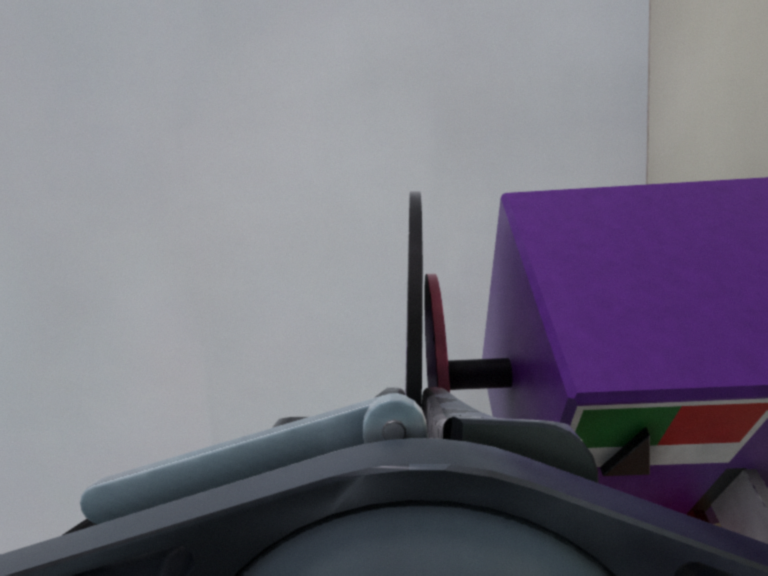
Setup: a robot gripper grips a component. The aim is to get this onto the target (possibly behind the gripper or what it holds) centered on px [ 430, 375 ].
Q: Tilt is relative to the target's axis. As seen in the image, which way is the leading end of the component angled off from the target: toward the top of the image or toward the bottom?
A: bottom
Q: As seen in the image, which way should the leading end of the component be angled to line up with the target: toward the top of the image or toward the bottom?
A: top
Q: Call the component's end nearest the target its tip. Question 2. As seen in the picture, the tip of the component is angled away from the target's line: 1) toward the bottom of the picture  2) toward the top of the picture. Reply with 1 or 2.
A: 1
